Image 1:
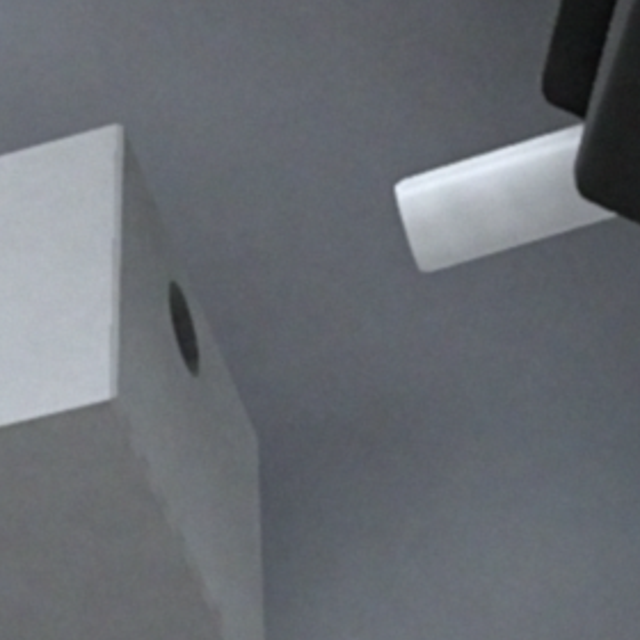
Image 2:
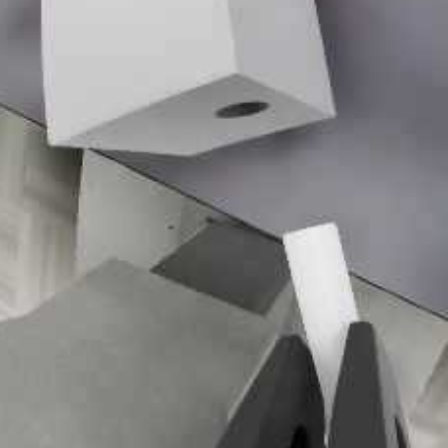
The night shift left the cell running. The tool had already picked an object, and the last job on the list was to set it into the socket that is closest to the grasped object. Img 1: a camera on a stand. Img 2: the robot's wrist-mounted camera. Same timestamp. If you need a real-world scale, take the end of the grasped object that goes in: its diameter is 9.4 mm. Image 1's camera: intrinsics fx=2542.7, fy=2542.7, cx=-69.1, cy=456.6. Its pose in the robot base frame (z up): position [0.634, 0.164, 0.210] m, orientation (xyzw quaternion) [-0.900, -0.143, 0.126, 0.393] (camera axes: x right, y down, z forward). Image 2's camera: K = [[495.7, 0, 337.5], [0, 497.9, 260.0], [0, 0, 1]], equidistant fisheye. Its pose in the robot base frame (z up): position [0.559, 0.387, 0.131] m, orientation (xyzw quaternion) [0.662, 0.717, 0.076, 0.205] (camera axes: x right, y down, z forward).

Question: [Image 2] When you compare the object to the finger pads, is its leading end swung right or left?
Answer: Left
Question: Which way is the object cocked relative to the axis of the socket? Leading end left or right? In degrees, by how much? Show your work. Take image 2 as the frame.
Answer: Leading end at (308, 228)
20 mm back along its center line: (335, 339)
If it were straight, that would be at (329, 340)
The difference has a component of 6.3 px right
At about 5.62 px/mm, that's 6.3 / 5.62 = 1.1 mm
Its rear end leans asin(1.1 / 20) = 3° that way, so its leading end points left
So: 3 degrees left
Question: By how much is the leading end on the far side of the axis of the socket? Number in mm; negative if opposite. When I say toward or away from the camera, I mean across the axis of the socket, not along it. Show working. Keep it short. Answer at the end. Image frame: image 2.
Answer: Image 2: leading end at (308, 228), socket at (242, 110)
Image 1: leading end at (408, 228), socket at (184, 328)
Let g be the gap along the axis, d the offset away from image 2's camera, and s the offset to the right in image 2
s ≈ 8.0 mm
In image 2 it looks 21.9 mm out along the axis: 0.97 g + 0.25 d - 0.01 s = 21.9
In image 1 it looks -4.3 mm across the axis (down is positive): 0.96 d - 0.29 s = -4.3
Solving: g = 23.2 mm, d = -2.1 mm
So: -2.1
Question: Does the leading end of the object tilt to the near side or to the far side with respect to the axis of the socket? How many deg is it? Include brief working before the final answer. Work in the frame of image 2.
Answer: If it were straight, the object would be seen about 91° from end-on
It's seen about 89° from end-on
Its rear end leans 91 - 89 = 2° to the near side, so its leading end points to the far side
So: 2 degrees to the far side
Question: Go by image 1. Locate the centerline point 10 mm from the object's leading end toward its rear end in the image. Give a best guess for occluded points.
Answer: (506, 198)
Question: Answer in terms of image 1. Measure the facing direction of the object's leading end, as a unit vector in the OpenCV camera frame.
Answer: [-0.92, 0.27, 0.27]
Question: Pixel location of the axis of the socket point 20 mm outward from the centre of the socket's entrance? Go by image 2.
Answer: (260, 219)
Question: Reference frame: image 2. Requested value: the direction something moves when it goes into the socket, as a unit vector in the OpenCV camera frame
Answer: [-0.18, -0.98, -0.08]
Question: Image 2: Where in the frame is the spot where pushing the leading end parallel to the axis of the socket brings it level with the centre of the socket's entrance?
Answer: (285, 99)
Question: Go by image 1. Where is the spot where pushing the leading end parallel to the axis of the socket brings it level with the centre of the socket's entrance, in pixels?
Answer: (187, 285)
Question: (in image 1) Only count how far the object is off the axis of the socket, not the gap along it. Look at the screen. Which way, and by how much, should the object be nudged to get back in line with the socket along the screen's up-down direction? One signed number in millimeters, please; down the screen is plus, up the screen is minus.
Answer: +4.2 mm
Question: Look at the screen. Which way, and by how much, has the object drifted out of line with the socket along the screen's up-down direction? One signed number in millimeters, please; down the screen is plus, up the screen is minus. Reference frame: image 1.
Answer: -4.2 mm
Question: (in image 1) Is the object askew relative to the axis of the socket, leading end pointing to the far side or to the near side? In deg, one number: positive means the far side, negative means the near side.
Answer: -3
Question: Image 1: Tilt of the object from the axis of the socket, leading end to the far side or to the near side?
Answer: Near side
